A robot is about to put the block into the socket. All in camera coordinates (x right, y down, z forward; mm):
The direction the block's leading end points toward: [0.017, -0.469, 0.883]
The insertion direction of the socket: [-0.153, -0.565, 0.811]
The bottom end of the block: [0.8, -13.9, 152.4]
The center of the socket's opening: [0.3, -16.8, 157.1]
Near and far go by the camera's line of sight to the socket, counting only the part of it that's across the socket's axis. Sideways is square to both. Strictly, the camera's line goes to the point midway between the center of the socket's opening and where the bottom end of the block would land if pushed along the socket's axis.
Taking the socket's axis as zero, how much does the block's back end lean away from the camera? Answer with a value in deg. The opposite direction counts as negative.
-9.4
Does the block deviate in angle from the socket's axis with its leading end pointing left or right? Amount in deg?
right, 7.5°
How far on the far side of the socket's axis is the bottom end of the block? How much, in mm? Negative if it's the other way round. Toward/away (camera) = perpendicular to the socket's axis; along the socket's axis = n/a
-0.4
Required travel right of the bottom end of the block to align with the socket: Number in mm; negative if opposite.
0.2
